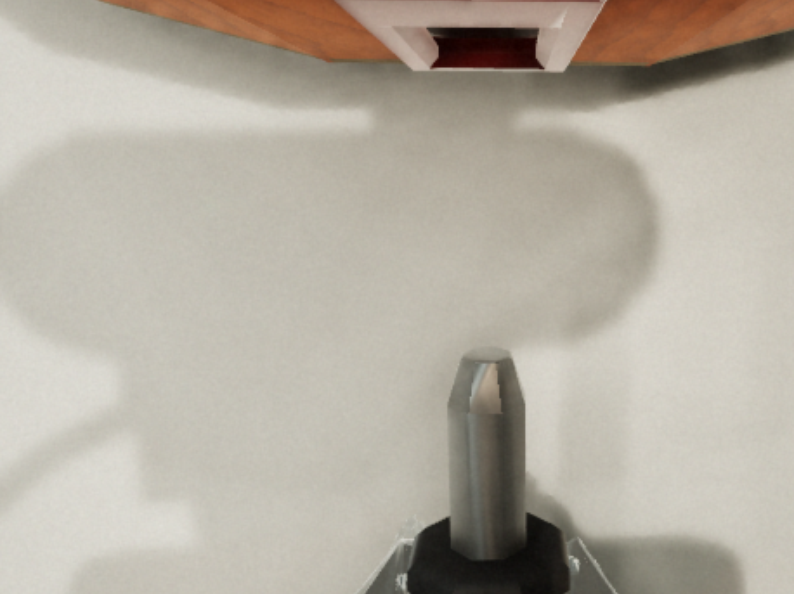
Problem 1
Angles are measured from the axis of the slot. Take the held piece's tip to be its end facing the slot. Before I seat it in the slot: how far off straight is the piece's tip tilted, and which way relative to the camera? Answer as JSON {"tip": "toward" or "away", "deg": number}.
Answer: {"tip": "toward", "deg": 4}
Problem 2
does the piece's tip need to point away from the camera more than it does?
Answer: yes
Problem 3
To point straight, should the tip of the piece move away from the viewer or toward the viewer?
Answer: away
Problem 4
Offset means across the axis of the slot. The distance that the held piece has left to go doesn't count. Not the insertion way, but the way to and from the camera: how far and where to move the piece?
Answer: 12 mm closer to the camera
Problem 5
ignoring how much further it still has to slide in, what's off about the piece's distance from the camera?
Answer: it's too far
